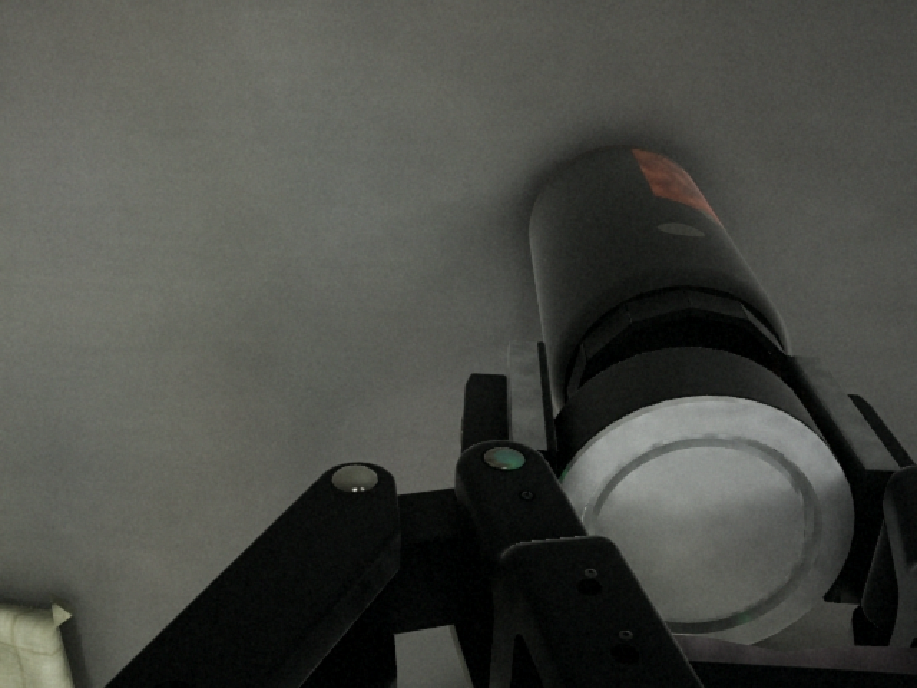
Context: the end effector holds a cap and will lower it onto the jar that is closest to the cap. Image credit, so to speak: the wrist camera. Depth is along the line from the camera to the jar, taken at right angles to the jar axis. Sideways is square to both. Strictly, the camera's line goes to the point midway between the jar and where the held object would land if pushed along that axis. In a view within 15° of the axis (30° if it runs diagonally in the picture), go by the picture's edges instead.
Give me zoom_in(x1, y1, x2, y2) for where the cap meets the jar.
zoom_in(427, 198, 917, 688)
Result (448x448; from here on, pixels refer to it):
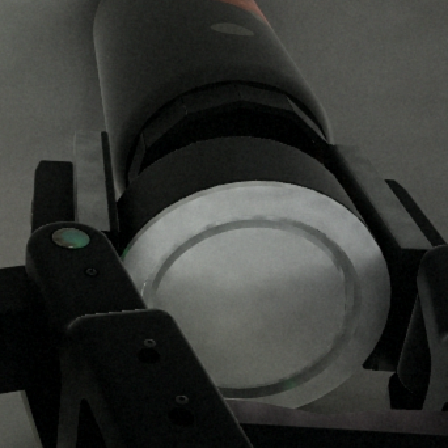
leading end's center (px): (228, 250)
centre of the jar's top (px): (233, 192)
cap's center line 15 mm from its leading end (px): (246, 303)
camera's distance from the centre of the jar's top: 15.8 cm
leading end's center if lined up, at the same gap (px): (248, 233)
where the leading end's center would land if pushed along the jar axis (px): (214, 208)
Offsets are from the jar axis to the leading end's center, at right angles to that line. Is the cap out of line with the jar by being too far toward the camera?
No
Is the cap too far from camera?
Yes
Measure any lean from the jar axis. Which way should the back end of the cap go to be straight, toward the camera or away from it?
Away from the camera, by 3.4°.
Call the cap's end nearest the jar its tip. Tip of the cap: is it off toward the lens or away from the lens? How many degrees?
Away from the lens, 3.4°
